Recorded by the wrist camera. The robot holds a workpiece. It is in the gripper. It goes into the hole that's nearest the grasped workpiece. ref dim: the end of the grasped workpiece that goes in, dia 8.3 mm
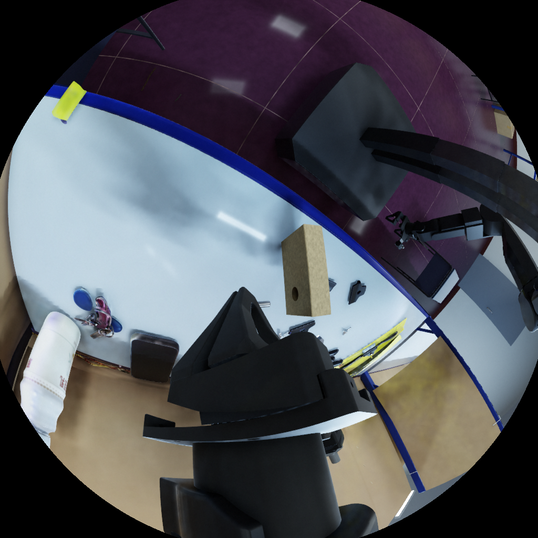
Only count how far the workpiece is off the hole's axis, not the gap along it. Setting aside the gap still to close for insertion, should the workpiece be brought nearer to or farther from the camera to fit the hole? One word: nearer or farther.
farther
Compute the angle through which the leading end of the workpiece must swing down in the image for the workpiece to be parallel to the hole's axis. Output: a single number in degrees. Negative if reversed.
0.6
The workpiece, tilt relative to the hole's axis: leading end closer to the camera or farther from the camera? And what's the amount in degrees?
Unclear from this view: somewhere between 26.0° closer and 3.0° farther. A closer look or another angle would help.
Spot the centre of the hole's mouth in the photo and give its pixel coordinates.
(294, 294)
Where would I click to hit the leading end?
(269, 303)
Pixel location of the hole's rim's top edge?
(294, 286)
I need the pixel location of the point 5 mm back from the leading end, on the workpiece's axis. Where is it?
(263, 304)
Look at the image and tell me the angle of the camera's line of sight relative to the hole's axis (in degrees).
63.9°
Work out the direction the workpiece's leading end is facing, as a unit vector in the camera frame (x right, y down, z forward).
[0.96, -0.02, 0.27]
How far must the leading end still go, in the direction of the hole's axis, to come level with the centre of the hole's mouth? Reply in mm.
28.2 mm
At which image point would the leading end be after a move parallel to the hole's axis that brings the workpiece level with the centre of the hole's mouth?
(301, 301)
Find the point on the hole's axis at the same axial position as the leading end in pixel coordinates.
(264, 295)
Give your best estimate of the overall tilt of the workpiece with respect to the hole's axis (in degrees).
3.1°
